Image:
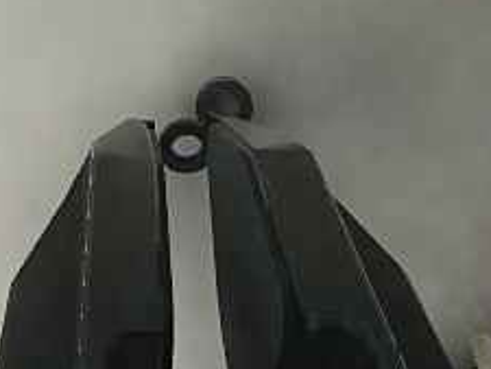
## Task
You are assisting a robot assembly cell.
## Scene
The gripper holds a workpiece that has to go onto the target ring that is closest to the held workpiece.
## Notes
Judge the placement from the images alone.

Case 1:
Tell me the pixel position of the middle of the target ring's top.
(224, 108)
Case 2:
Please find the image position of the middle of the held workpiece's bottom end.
(186, 143)
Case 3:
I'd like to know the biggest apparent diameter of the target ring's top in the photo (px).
58
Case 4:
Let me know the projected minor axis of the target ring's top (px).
56
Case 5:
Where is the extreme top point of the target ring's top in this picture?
(225, 80)
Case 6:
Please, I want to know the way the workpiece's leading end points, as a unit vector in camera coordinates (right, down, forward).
[0.01, -0.45, 0.89]
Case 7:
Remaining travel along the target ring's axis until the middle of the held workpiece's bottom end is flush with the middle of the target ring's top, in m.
Unclear from nearly end-on: about 0.0000 to 0.0050 m. A side view would help.
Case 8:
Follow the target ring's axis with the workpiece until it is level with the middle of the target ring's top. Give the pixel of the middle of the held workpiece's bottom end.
(185, 139)
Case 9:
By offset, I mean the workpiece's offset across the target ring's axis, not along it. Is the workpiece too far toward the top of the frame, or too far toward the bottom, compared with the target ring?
Too far toward the bottom
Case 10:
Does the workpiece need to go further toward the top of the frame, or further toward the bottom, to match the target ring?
Further toward the top
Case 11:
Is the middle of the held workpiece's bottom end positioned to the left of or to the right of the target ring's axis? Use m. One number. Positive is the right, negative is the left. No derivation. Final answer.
-0.0062
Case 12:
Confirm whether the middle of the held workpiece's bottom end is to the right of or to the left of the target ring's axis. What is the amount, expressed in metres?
0.0062 m left
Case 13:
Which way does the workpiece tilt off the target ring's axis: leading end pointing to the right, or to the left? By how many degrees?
Hard to tell from this view: probably between 12.0 deg left and 27.0 deg right. A closer look or another angle would help.
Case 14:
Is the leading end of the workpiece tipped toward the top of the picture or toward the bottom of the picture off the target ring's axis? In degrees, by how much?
Hard to tell from this view: probably between 42.0 deg up and 2.0 deg up. I'd look again from closer, or from another side.
